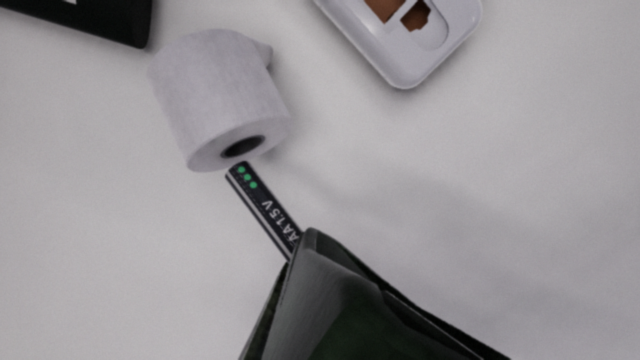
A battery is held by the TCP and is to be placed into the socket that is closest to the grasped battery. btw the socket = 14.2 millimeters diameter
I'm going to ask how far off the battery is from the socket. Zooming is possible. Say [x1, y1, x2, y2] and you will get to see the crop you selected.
[160, 100, 330, 270]
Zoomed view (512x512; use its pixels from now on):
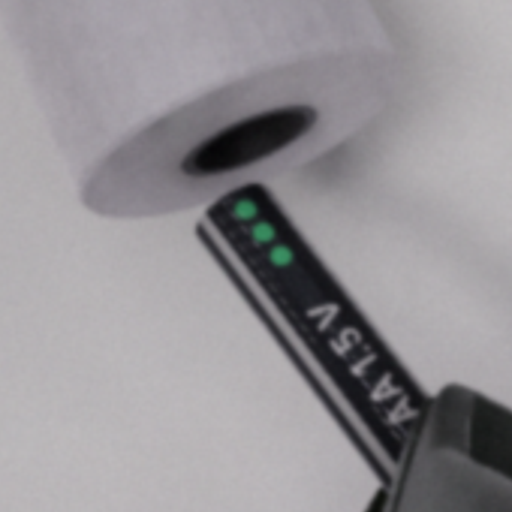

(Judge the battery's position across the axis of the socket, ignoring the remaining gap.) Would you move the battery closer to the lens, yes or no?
Yes

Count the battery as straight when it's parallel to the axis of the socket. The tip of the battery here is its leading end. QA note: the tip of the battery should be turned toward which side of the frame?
Right

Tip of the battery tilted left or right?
Left

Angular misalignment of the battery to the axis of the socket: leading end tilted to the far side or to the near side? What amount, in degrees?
9.5 degrees to the far side

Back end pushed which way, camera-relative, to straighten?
Away from the camera.
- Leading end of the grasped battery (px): (230, 208)
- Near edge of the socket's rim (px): (244, 123)
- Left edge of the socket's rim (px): (194, 166)
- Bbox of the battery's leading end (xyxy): [192, 179, 266, 237]
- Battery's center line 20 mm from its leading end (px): (328, 337)
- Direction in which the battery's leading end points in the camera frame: [-0.63, -0.75, 0.21]
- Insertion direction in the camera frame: [-0.45, -0.89, 0.09]
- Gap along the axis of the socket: 5.8 mm
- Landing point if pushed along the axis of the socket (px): (210, 166)
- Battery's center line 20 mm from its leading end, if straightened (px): (301, 358)
